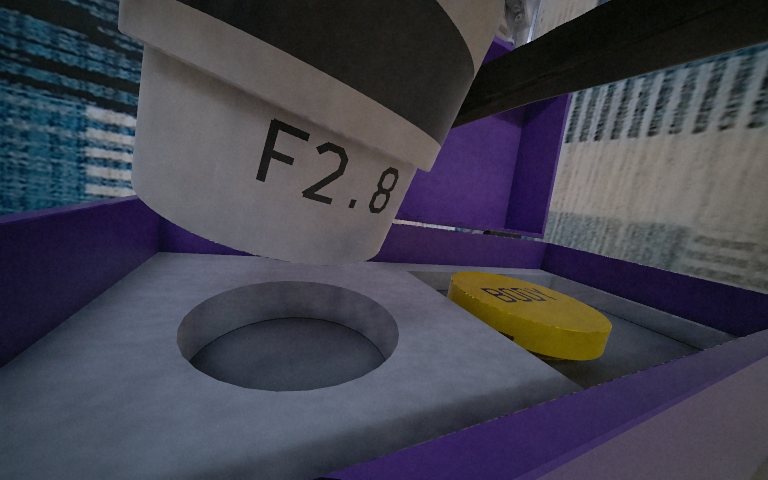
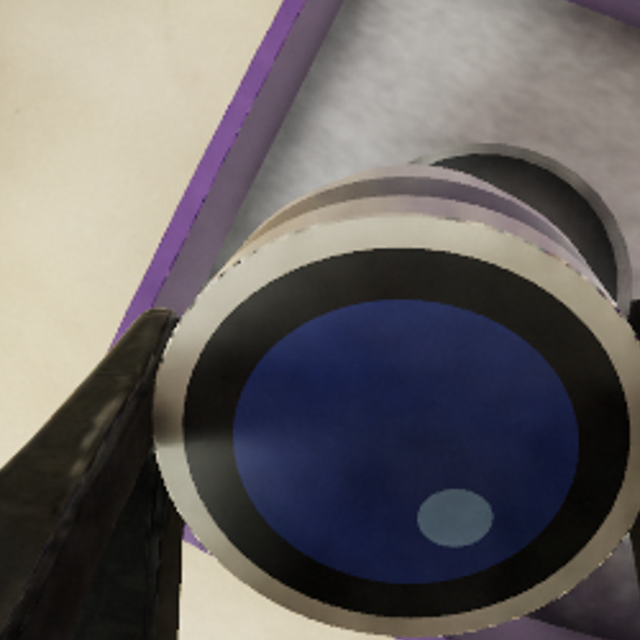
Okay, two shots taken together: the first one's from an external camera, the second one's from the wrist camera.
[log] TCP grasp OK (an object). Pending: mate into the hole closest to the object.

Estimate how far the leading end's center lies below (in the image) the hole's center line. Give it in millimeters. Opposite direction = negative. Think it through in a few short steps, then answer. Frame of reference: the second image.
Leading end at (412, 315), hole at (484, 286)
Gap along the axis ≈ 32.2 mm
Pushed straight in, it lands at (421, 307)
Its miss has a component of 20.6 px down in the image
Scale that way ≈ 5.03 px/mm
Offset = 20.6 / 5.03 = 4.1 mm
Final answer: 4.1

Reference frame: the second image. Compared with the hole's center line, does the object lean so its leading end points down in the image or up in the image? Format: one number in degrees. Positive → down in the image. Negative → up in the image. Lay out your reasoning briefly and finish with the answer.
Leading end at (412, 315)
30 mm back along its center line: (408, 393)
If it were straight, that would be at (398, 326)
The difference has a component of 67.4 px down in the image
At about 7.86 px/mm, that's 67.4 / 7.86 = 8.6 mm
Its tail end leans asin(8.6 / 30) = 17° that way, so its leading end points up in the image
Final answer: -17

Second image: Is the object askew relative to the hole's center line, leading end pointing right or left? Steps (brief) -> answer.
Leading end at (412, 315)
30 mm back along its center line: (408, 393)
If it were straight, that would be at (398, 326)
The difference has a component of 9.7 px right
At about 8.3 px/mm, that's 9.7 / 8.3 = 1.2 mm
Its tail end leans asin(1.2 / 30) = 2° that way, so its leading end points left
Final answer: left
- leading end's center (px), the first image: (281, 206)
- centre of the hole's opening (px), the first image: (302, 316)
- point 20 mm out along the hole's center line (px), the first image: (310, 251)
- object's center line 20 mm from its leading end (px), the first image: (308, 118)
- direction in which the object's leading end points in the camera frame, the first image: [-0.40, 0.86, 0.31]
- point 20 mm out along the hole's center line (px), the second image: (487, 288)
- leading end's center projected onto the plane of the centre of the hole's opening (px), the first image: (268, 335)

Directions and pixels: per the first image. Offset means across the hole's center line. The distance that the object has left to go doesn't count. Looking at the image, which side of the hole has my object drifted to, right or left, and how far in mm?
Left, 8.2 mm

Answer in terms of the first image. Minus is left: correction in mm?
8.2 mm
